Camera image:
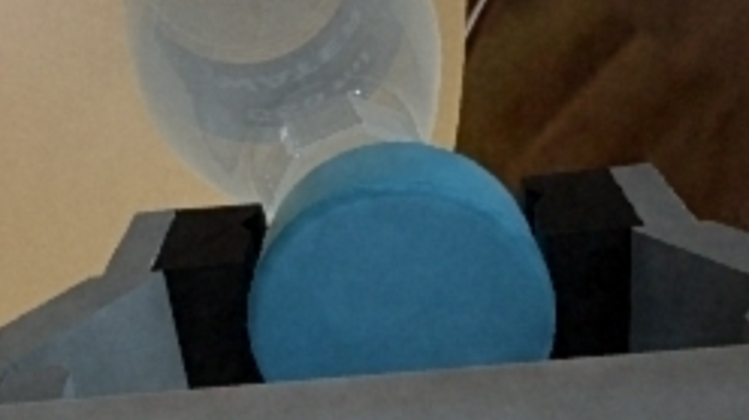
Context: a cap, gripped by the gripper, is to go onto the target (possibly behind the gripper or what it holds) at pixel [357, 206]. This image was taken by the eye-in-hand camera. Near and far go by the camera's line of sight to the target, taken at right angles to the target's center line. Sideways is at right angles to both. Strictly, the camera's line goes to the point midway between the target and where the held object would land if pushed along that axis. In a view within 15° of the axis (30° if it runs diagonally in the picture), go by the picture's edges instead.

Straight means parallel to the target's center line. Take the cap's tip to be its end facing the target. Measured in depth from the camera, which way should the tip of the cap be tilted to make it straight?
Toward the camera
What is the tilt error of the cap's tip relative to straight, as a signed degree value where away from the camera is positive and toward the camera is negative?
+13°
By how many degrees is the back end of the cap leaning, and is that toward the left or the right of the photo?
9°, toward the left.
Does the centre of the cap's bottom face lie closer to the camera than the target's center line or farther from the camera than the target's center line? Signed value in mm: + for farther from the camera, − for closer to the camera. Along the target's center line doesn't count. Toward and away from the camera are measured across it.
-4.7
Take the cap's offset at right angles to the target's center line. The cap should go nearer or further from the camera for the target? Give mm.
Further, 4.7 mm.
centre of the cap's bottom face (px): (396, 267)
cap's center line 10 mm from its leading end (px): (399, 306)
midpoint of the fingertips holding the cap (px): (394, 238)
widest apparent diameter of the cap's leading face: 269 px
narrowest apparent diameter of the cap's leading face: 246 px
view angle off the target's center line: 31°
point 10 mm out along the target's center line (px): (374, 242)
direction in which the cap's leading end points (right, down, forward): [0.04, -0.31, 0.95]
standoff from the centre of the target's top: 23.7 mm
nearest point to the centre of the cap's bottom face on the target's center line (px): (402, 301)
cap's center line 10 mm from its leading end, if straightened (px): (421, 317)
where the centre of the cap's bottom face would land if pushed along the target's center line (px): (352, 176)
